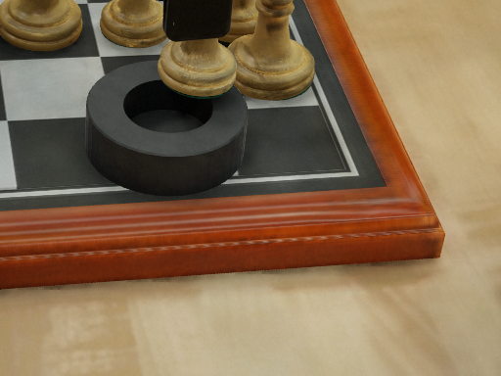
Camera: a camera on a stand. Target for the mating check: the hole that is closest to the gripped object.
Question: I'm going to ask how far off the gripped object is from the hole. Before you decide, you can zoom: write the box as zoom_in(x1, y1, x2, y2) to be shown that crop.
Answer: zoom_in(110, 0, 370, 260)
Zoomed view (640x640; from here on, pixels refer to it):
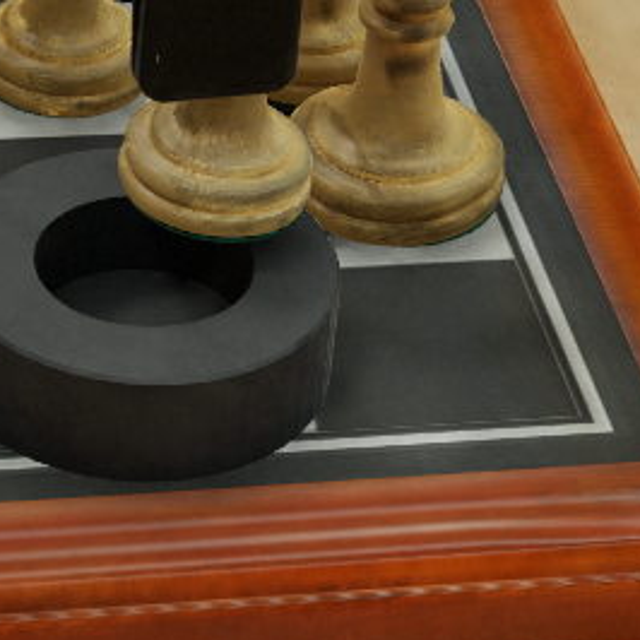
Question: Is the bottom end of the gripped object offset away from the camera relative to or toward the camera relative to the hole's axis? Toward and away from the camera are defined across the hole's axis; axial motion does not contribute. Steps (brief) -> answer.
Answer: Leading end at (213, 184), hole at (142, 259)
Gap along the axis ≈ 8.0 mm
Pushed straight in, it lands at (209, 229)
Its miss has a component of 35.5 px away from the camera
Scale that way ≈ 3.96 px/mm
Offset = 35.5 / 3.96 = 9.0 mm
So: Away
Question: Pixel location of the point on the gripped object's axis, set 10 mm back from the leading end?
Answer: (221, 128)
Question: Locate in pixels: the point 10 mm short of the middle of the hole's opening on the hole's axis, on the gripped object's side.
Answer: (147, 203)
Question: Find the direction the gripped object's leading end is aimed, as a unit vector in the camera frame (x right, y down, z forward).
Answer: [-0.15, 0.77, 0.62]
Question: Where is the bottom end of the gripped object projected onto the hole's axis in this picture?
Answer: (146, 214)
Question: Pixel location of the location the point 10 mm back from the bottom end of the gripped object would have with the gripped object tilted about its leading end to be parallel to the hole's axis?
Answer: (218, 128)
